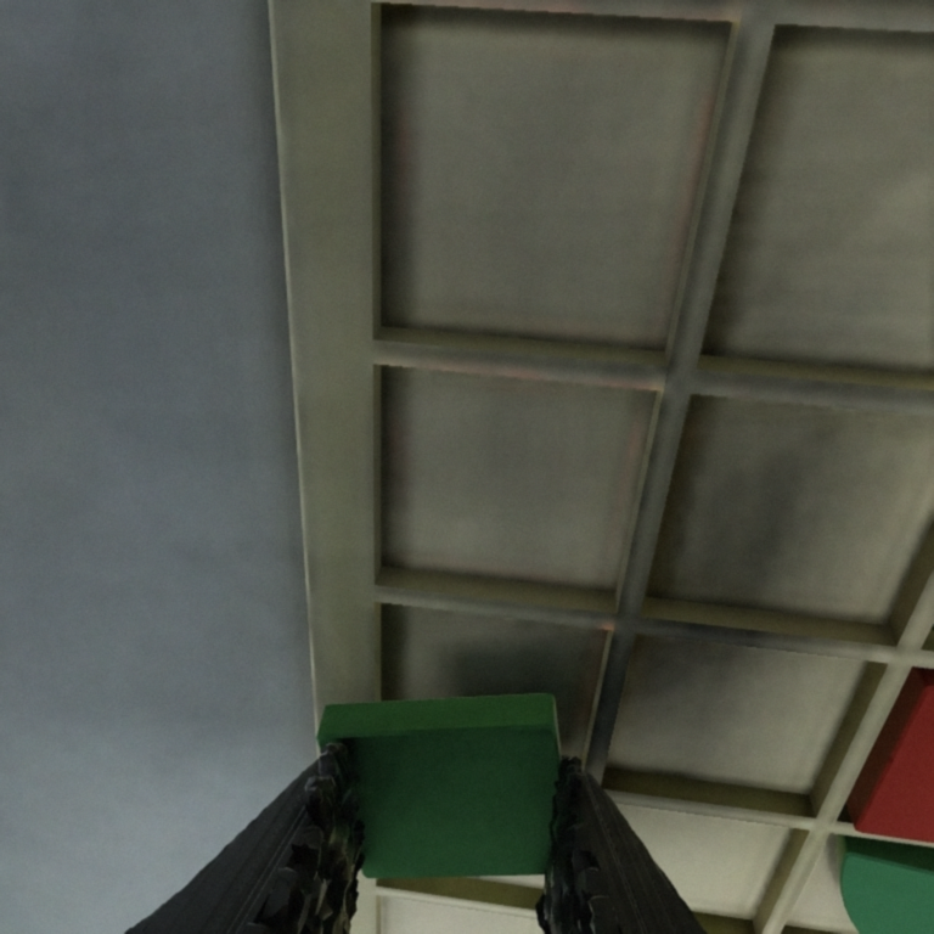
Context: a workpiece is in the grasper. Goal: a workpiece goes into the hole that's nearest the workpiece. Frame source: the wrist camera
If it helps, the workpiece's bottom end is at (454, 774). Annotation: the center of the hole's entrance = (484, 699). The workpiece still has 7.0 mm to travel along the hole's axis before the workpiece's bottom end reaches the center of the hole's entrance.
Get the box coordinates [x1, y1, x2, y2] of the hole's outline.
[372, 599, 614, 787]
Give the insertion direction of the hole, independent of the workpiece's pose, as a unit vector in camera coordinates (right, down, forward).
[0.13, -0.51, 0.85]
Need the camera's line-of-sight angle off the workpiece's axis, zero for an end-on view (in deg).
52°
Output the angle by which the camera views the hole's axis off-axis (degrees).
48°
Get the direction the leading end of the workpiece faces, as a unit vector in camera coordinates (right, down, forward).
[0.07, -0.51, 0.86]
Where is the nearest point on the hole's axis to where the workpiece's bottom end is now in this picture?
(477, 746)
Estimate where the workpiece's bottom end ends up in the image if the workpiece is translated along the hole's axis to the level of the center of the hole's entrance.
(461, 727)
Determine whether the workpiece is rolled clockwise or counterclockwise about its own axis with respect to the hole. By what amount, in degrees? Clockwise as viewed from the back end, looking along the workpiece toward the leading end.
Counterclockwise, 11°
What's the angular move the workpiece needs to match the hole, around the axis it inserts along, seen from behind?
11 degrees clockwise
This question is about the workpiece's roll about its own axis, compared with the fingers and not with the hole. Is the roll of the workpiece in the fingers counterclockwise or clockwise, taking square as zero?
Counterclockwise
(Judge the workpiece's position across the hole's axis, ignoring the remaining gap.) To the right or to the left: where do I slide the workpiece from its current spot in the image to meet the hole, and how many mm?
To the right, 2.2 mm
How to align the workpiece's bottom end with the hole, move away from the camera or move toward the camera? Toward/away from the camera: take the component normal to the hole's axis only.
Toward
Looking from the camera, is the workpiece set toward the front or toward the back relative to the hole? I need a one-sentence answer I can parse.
It is set toward the back.
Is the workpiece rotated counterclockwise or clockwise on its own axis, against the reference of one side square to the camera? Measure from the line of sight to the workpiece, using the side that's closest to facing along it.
Counterclockwise
